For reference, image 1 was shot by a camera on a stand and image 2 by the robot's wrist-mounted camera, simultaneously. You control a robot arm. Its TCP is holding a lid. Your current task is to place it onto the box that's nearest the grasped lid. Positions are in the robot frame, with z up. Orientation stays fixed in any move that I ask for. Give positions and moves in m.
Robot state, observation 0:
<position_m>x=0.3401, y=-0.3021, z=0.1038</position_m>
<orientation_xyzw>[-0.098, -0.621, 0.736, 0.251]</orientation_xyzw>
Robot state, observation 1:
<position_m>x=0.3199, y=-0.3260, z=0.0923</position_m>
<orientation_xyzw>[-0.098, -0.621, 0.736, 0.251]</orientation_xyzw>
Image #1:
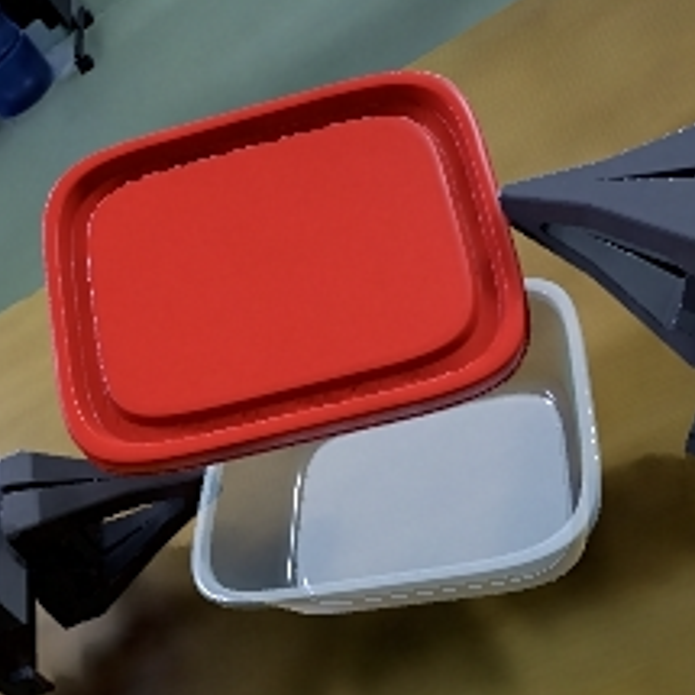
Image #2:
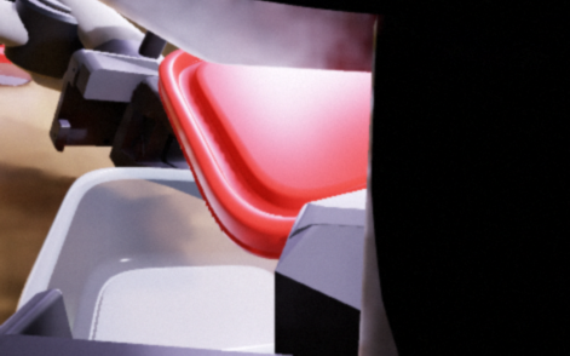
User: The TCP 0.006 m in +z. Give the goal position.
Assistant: x=0.3199, y=-0.3260, z=0.0983
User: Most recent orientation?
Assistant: [-0.098, -0.621, 0.736, 0.251]
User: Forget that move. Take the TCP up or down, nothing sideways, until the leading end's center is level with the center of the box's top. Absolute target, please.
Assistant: x=0.3199, y=-0.3260, z=0.0389
